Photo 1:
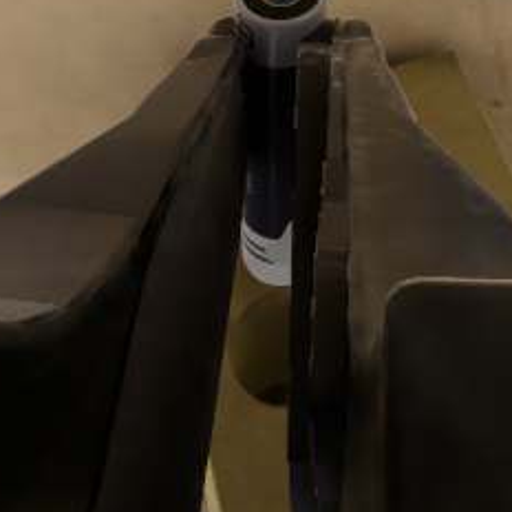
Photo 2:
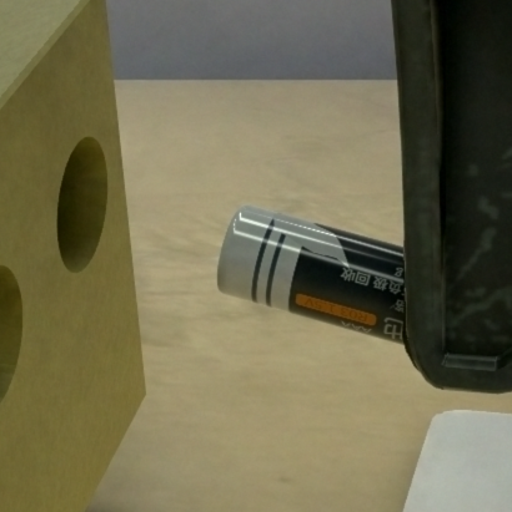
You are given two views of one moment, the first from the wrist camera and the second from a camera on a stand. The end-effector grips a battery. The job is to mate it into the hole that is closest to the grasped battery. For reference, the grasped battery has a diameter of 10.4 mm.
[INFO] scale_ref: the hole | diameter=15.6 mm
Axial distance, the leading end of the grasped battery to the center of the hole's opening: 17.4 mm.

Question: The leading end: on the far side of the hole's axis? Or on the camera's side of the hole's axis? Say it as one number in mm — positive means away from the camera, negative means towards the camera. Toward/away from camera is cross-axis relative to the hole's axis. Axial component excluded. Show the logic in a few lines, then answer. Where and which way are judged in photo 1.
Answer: Photo 1: leading end at [283, 252], hole at [287, 344]
Photo 2: leading end at [229, 247], hole at [83, 205]
Let g be the gap along the axis, d the offset away from photo 1's camera, and s the offset to the right in photo 1
s ≈ -0.1 mm
In photo 1 it looks 10.4 mm out along the axis: 0.45 g + 0.89 d = 10.4
In photo 2 it looks 16.7 mm out along the axis: 0.94 g + 0.13 d - 0.33 s = 16.7
Solving: g = 17.3 mm, d = 2.9 mm
Answer: 2.9
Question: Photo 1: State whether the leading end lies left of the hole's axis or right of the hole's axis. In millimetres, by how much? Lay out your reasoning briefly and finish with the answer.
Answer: Leading end at [283, 252], hole at [287, 344]
Gap along the axis ≈ 17.4 mm
Pushed straight in, it lands at [285, 323]
Its miss has a component of 1.1 px left
Scale that way ≈ 7.44 px/mm
Offset = 1.1 / 7.44 = 0.1 mm
Answer: 0.1 mm left
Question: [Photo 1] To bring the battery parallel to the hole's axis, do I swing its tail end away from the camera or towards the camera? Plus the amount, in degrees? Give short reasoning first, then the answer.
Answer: If it were straight, the battery would be seen about 30° from end-on
It's seen about 39° from end-on
Its tail end leans 39 - 30 = 9° away from the camera, so its leading end points towards the camera
Answer: 9° towards
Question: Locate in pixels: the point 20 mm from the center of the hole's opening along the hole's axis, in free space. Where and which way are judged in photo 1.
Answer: [284, 262]
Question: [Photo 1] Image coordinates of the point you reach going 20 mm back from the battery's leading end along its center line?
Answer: [282, 137]
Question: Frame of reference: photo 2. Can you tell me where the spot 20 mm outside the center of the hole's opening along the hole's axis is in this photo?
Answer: [252, 226]
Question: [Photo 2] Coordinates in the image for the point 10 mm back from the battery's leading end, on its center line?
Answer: [314, 271]
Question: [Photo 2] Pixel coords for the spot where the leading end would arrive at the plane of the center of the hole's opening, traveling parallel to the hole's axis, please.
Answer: [84, 228]
